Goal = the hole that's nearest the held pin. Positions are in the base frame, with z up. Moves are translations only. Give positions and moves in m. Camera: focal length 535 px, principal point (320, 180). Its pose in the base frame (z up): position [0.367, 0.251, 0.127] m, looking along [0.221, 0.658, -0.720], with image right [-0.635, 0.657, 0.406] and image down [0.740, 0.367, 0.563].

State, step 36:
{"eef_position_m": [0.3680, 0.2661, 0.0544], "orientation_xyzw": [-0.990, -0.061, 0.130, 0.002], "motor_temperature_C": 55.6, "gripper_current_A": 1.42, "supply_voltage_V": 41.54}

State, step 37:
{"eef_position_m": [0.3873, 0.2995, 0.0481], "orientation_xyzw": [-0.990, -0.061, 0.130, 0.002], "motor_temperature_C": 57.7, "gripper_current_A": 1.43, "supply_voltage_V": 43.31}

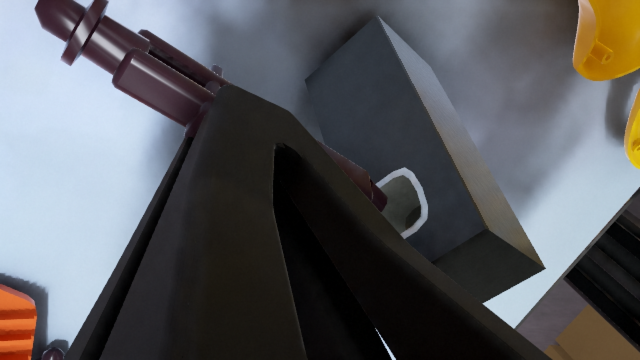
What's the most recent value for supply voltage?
43.31 V

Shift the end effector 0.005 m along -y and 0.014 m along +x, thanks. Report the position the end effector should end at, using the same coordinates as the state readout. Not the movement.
[0.4013, 0.2945, 0.0481]

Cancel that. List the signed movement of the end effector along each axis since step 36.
[0.0193, 0.0334, -0.0063]

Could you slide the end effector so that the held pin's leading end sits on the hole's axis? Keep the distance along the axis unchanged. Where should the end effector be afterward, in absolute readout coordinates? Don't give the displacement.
[0.3864, 0.2995, 0.0454]
